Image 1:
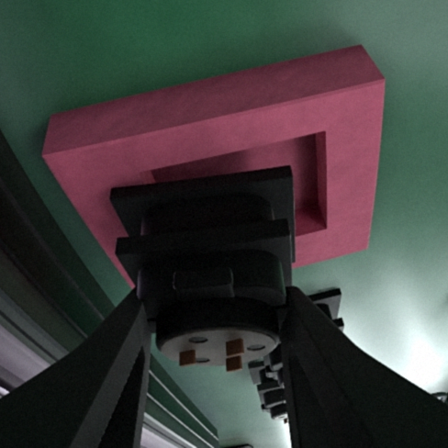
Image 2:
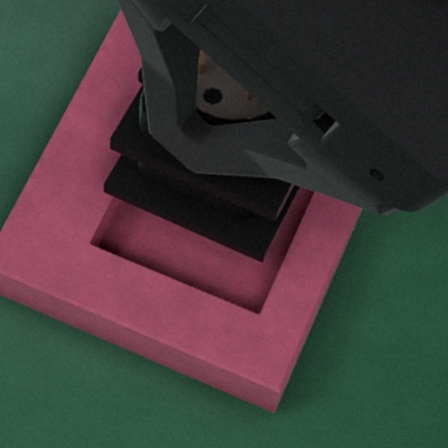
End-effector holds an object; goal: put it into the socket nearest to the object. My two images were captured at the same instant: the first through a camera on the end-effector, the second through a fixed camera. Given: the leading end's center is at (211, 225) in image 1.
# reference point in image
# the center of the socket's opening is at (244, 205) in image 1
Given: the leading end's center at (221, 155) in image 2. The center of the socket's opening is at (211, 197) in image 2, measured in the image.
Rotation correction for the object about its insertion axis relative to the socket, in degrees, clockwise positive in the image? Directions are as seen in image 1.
-2.2
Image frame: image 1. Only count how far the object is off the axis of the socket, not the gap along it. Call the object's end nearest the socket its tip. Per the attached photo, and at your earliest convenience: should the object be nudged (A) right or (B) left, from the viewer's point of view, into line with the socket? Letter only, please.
A
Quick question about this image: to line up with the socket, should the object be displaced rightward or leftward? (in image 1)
It should be displaced rightward.
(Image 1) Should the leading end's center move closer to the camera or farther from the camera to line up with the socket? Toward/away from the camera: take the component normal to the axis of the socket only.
closer
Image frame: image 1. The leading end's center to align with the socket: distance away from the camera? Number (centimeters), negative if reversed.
-0.25
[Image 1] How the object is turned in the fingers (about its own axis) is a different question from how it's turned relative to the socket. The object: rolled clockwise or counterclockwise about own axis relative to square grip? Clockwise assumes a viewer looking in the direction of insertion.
counterclockwise
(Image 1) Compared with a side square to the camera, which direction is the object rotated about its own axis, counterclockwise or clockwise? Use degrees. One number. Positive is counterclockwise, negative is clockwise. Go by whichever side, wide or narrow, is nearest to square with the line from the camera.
7.3
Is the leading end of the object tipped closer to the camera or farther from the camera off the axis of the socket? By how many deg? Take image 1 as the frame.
closer, 0.4°
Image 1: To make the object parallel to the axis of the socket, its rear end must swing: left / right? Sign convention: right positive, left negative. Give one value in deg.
4.4
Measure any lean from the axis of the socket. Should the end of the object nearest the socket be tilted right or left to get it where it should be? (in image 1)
left
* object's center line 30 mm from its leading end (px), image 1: (217, 327)
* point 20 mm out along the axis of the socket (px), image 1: (258, 268)
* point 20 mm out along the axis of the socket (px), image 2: (215, 158)
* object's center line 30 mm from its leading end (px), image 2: (231, 83)
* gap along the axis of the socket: 0.27 cm
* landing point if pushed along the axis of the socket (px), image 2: (220, 161)
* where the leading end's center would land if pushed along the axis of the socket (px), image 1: (210, 217)
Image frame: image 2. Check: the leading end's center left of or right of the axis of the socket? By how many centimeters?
right, 0.12 cm
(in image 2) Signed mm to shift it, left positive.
1.2 mm
